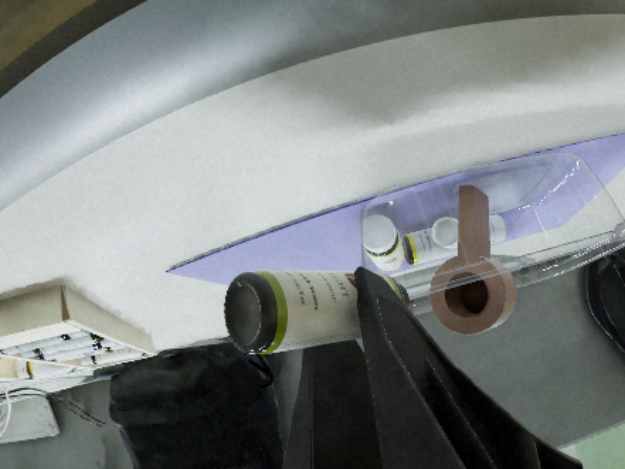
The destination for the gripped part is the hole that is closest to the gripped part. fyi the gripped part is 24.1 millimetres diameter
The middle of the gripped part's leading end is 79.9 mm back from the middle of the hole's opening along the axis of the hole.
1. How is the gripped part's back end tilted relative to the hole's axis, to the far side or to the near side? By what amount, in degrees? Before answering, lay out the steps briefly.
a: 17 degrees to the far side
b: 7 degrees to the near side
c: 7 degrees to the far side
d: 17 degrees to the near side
If it were straight, the gripped part would be seen about 29° from end-on
It's seen about 36° from end-on
Its back end leans 36 - 29 = 7° to the far side, so its leading end points to the near side
Answer: c

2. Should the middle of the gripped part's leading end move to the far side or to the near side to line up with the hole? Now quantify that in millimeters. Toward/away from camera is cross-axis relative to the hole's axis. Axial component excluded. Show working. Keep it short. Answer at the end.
Leading end at [392, 301], hole at [466, 294]
Gap along the axis ≈ 79.9 mm
Pushed straight in, it lands at [458, 296]
Its miss has a component of 7.5 px to the far side
Scale that way ≈ 1.65 px/mm
Offset = 7.5 / 1.65 = 4.5 mm
Answer: 4.5 mm to the near side

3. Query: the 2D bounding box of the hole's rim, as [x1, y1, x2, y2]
[444, 272, 488, 317]

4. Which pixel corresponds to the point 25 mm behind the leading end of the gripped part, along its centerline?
[350, 305]

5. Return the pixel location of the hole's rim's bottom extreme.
[468, 317]

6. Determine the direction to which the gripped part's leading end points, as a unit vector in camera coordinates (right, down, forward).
[0.61, -0.03, 0.79]

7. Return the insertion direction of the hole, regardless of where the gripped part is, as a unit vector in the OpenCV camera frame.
[0.50, -0.02, 0.87]

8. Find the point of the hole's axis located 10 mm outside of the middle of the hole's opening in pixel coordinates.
[460, 295]
